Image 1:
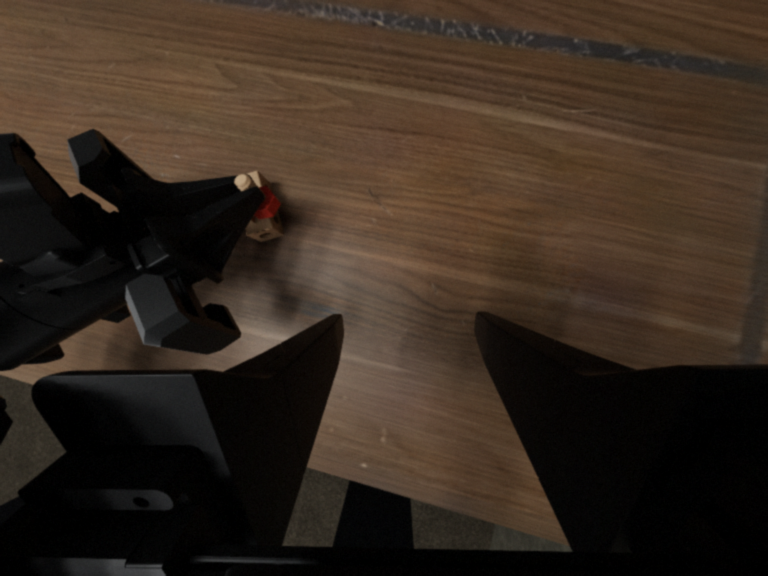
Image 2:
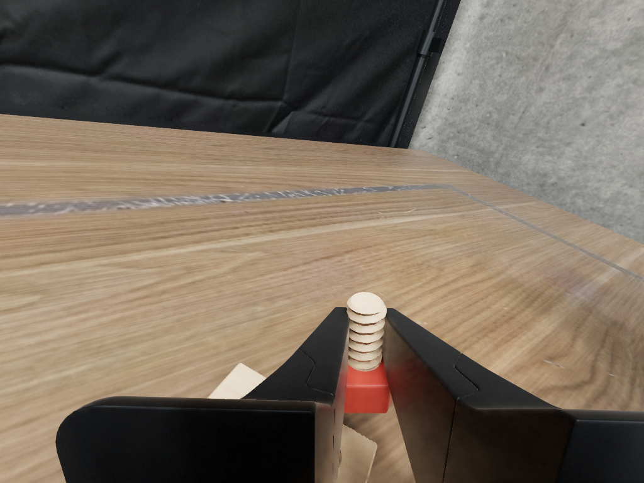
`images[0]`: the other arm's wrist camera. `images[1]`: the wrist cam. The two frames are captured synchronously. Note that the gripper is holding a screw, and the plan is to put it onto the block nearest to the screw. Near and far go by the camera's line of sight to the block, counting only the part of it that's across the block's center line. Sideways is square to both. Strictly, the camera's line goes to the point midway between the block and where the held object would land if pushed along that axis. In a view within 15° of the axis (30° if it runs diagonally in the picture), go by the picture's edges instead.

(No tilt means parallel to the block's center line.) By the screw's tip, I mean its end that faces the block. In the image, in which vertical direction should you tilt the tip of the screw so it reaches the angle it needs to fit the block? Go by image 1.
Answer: Up

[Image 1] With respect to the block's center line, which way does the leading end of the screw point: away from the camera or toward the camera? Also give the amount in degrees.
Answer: toward, 11°

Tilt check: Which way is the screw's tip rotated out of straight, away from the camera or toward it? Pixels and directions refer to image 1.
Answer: The tip is rotated 11° toward the camera.

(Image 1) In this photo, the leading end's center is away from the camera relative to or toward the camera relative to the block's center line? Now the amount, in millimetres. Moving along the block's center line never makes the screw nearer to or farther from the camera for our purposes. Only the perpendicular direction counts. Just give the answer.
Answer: toward, 24.7 mm

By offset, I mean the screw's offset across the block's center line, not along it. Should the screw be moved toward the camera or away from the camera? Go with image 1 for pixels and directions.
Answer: away from the camera

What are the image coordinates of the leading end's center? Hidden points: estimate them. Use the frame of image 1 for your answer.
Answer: [266, 207]

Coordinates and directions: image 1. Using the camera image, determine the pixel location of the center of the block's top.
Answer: [251, 202]

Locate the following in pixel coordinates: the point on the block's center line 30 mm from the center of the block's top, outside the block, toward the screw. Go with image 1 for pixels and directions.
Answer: [231, 189]

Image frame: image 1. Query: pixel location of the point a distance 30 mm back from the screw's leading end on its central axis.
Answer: [245, 184]

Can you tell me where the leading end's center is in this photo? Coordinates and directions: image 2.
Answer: [361, 383]

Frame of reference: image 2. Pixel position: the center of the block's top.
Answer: [287, 429]

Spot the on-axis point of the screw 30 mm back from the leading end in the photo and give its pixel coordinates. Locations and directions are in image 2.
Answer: [366, 313]

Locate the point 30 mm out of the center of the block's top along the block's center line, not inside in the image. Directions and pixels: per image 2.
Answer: [305, 373]

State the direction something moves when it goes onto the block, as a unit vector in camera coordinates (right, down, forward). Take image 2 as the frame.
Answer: [-0.23, 0.85, 0.48]

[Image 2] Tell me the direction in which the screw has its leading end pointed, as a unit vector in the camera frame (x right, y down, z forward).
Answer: [0.00, 0.92, 0.40]

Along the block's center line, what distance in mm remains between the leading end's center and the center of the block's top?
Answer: 15.3 mm

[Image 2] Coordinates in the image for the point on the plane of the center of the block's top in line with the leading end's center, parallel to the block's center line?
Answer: [349, 409]

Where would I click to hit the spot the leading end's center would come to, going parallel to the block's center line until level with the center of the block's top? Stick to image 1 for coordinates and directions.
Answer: [274, 212]
